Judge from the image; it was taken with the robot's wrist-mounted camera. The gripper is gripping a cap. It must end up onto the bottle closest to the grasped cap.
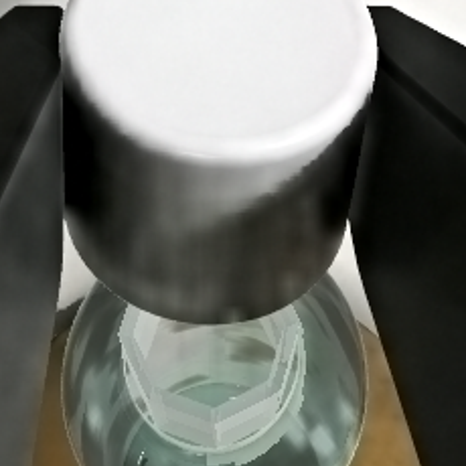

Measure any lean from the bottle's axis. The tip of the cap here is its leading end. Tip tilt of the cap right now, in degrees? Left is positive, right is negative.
+4°
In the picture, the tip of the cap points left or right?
left
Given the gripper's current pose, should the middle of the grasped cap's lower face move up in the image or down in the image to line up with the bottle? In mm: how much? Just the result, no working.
3.7 mm down
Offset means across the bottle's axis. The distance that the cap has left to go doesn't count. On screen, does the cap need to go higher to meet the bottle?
No
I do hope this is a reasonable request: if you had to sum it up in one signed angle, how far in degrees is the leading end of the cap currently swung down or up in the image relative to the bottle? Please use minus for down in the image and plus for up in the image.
-17°
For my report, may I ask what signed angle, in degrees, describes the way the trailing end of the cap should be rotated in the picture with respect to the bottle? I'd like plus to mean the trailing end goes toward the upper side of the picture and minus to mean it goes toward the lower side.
-17°
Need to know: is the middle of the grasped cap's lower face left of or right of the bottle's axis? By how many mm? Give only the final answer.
0.2 mm right
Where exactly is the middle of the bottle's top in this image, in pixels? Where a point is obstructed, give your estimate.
[209, 327]
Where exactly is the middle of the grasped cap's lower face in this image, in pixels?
[204, 199]
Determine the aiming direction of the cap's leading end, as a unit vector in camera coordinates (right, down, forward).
[-0.01, 0.72, 0.70]
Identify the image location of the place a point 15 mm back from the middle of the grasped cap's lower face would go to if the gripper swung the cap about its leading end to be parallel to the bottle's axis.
[200, 133]
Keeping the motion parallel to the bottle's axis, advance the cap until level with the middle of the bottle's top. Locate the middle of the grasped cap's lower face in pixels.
[210, 290]
